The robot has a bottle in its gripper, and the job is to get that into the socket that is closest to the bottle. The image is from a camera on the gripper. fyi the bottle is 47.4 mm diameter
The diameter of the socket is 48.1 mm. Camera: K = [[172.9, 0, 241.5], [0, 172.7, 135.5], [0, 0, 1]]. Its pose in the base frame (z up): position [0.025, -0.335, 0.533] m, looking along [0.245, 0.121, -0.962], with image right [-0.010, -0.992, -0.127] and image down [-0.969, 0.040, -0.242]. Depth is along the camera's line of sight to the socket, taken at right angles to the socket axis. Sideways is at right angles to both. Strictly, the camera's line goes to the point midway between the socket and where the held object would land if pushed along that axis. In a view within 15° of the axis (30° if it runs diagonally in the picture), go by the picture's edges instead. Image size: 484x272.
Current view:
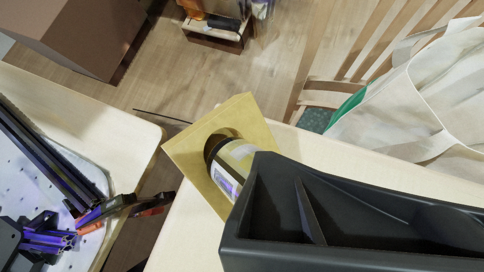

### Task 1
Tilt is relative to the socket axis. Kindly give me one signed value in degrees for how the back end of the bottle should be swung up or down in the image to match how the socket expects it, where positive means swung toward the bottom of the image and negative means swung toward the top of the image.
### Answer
-11°
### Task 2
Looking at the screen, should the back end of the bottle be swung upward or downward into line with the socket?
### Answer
upward
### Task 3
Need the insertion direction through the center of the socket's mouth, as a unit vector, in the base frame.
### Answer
[0.29, 0.64, -0.72]
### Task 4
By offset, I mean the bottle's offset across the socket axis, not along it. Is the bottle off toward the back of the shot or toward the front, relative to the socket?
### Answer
Toward the front
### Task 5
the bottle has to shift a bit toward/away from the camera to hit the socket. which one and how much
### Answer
away, 2 mm
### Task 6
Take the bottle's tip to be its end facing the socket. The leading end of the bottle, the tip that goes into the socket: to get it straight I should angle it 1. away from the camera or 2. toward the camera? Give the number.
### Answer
1
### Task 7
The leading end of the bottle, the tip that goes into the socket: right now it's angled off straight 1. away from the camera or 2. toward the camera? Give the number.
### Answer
2
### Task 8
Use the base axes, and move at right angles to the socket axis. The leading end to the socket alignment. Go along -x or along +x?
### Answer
+x
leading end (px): (229, 159)
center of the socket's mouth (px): (226, 151)
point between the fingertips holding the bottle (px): (266, 179)
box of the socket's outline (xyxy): [203, 127, 246, 174]
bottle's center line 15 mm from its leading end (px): (237, 166)
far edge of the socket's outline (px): (244, 158)
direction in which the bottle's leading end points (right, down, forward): [-0.57, -0.31, 0.76]
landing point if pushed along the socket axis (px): (222, 156)
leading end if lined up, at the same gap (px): (233, 153)
